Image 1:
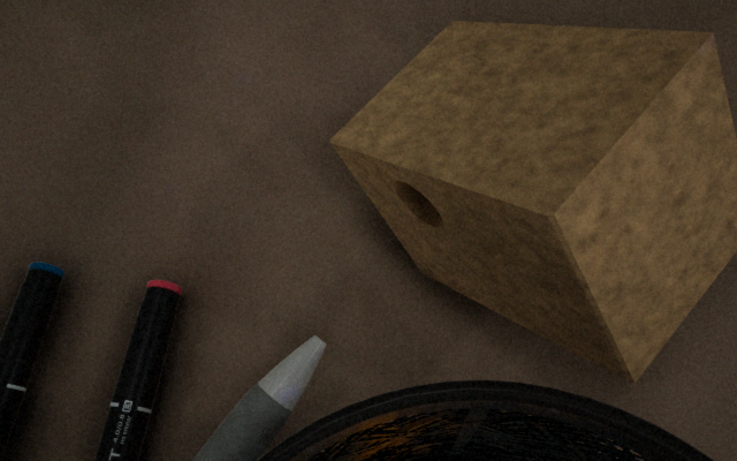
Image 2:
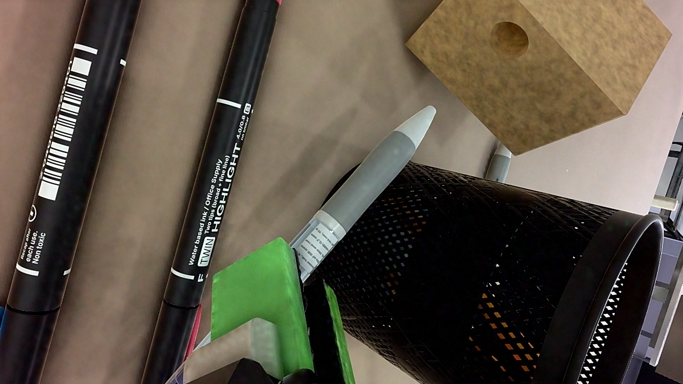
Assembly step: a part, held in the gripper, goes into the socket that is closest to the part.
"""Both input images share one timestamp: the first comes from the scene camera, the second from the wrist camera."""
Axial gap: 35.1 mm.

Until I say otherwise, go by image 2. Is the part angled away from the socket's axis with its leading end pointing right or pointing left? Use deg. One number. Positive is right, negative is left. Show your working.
Leading end at x=432, y=109
50 mm back along its center line: x=333, y=220
If it were straight, that would be at x=339, y=220
The difference has a component of 4.9 px left
At about 3.41 px/mm, that's 4.9 / 3.41 = 1.4 mm
Its rear end leans asin(1.4 / 50) = 2° that way, so its leading end points right
Answer: 2

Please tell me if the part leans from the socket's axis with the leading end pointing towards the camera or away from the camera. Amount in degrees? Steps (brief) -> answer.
If it were straight, the part would be seen about 53° from end-on
It's seen about 59° from end-on
Its rear end leans 59 - 53 = 6° away from the camera, so its leading end points towards the camera
Answer: towards, 6 degrees

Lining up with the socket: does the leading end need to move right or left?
right

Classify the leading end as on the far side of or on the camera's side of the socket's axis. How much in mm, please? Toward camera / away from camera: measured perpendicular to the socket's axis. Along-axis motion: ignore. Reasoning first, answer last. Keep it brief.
Image 2: leading end at x=432, y=109, socket at x=507, y=40
Image 1: leading end at x=320, y=339, socket at x=418, y=204
Let g be the gap along the axis, d the offset away from image 2's camera, and s the offset to the right in image 2
s ≈ -5.0 mm
In image 2 it looks 29.0 mm out along the axis: 0.65 g + 0.76 d + 0.02 s = 29.0
In image 1 it looks 35.9 mm out along the axis: 0.95 g + 0.14 d - 0.27 s = 35.9
Solving: g = 35.2 mm, d = 8.2 mm
Answer: far side, 8.2 mm
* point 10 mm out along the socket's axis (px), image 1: x=387, y=236
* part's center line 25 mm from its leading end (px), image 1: x=246, y=432
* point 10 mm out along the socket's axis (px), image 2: x=493, y=58
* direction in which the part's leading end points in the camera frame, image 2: [0.65, -0.72, 0.25]
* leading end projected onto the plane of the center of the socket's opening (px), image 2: x=484, y=46
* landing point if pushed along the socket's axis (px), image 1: x=425, y=227

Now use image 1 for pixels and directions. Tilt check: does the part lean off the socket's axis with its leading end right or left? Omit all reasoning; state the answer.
left
